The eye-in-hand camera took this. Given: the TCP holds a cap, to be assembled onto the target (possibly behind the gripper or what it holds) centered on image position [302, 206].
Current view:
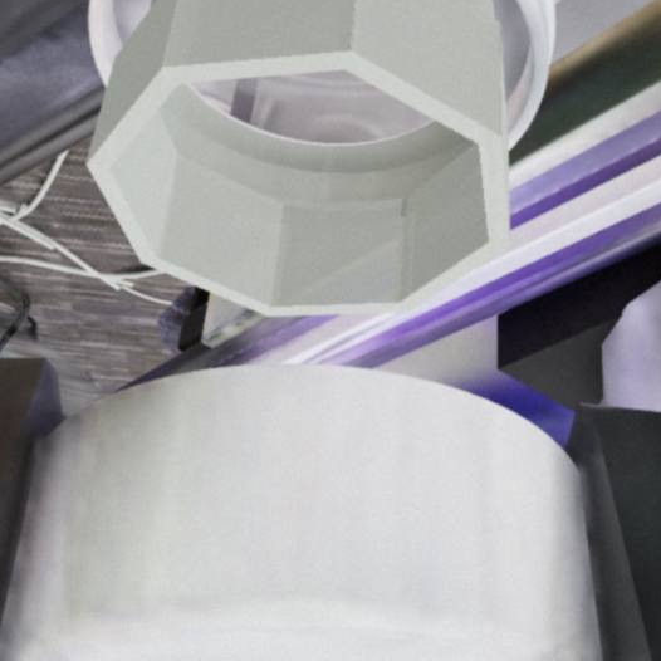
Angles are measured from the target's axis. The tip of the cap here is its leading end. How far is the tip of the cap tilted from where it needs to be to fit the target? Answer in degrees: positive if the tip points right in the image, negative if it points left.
-4°
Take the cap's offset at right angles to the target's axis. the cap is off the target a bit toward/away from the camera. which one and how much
away, 6.8 mm
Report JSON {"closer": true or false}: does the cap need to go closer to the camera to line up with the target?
{"closer": true}
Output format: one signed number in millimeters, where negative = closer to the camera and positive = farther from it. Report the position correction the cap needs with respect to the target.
-6.8
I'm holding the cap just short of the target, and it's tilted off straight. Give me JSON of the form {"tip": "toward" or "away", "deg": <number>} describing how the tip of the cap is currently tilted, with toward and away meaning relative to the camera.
{"tip": "away", "deg": 4}
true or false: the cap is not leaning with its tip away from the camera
false
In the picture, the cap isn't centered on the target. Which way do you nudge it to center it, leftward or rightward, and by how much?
Leftward, 2.5 mm
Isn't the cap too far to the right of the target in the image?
Yes
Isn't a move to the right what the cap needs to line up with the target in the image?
No
